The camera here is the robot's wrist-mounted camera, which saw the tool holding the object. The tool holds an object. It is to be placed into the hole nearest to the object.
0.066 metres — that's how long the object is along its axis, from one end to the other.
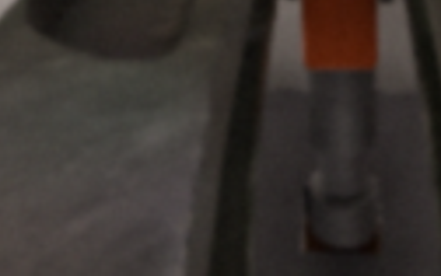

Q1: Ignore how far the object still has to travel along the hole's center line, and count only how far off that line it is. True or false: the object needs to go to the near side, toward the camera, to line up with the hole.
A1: False
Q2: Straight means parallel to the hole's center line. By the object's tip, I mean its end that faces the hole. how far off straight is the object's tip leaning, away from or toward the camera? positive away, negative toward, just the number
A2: -12°
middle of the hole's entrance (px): (341, 219)
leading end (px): (344, 228)
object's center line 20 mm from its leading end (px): (341, 86)
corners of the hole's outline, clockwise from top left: (304, 187), (378, 189), (380, 254), (302, 251)
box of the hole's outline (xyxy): [302, 187, 380, 254]
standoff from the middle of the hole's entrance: 3.7 mm
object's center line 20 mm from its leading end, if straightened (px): (344, 111)
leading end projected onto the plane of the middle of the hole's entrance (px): (344, 248)
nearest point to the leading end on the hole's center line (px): (341, 199)
